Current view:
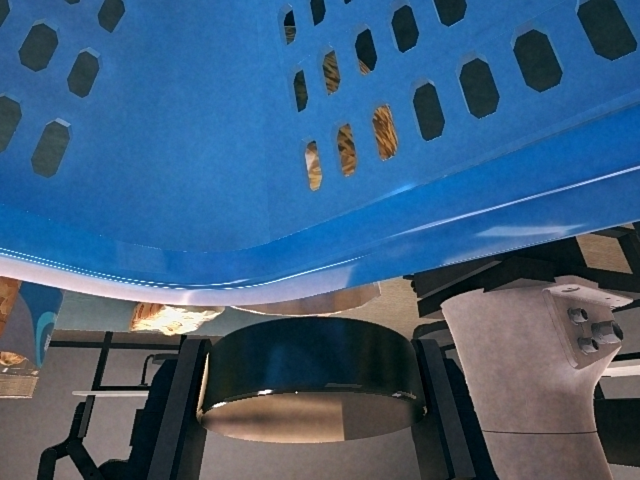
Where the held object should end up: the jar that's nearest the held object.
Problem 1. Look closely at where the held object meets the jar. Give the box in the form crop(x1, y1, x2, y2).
crop(110, 120, 470, 480)
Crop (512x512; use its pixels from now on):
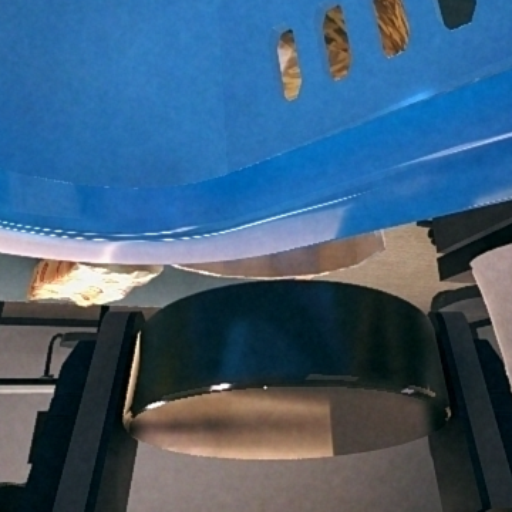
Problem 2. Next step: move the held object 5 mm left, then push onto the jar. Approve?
Not yet. Tilt the held object's back end 14° away from the camera, pivoting on its leading end. Then make that move, and push it straight on.
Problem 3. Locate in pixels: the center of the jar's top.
(267, 250)
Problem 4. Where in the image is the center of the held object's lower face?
(287, 343)
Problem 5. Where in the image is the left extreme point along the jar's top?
(149, 251)
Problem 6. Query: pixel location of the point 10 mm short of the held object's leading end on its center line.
(288, 391)
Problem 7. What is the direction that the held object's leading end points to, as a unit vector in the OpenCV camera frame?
[-0.03, -0.77, 0.64]
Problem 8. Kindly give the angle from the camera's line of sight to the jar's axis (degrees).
73
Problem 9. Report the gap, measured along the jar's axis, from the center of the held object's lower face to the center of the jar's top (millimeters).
22
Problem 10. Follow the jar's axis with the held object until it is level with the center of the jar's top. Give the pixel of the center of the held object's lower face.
(286, 250)
